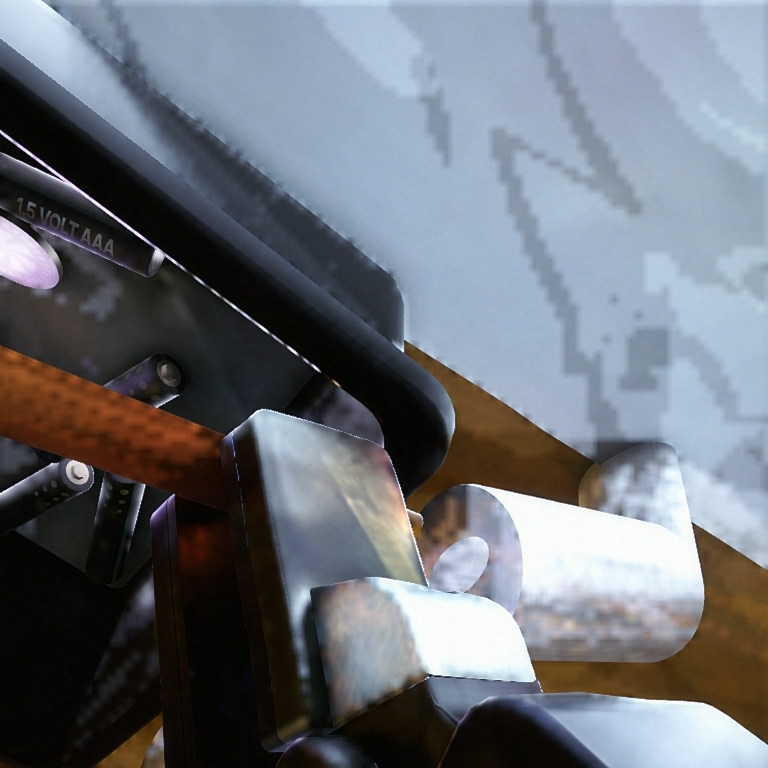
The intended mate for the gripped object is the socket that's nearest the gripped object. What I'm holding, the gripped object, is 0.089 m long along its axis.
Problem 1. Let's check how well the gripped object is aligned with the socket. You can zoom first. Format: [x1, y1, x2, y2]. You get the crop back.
[160, 350, 570, 760]
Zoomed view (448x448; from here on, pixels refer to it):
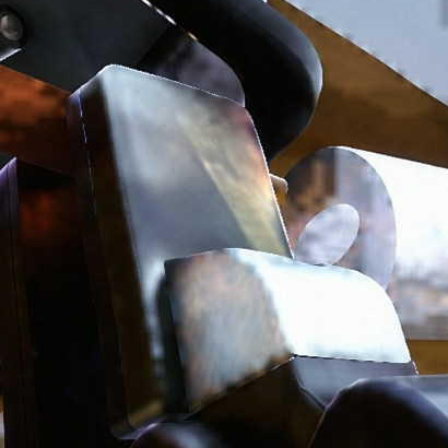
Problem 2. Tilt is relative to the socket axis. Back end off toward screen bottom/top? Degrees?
Toward screen top, 9.3°
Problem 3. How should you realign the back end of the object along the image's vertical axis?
Tilt it down
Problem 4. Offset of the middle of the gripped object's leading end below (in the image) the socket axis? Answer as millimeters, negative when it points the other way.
-3
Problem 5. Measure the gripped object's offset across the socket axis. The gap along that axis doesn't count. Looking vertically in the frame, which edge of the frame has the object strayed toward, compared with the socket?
The top edge
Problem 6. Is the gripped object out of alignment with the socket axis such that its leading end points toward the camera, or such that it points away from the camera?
Toward
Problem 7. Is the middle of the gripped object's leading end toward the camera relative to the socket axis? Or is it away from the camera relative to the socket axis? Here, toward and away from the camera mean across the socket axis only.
Away
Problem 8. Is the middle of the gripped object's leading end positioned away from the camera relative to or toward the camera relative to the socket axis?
Away
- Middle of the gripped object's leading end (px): (262, 206)
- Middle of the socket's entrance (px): (325, 238)
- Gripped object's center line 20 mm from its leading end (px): (142, 162)
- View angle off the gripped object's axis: 51.6 degrees
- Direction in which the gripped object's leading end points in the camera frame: [0.75, 0.38, 0.54]
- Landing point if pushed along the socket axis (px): (317, 214)
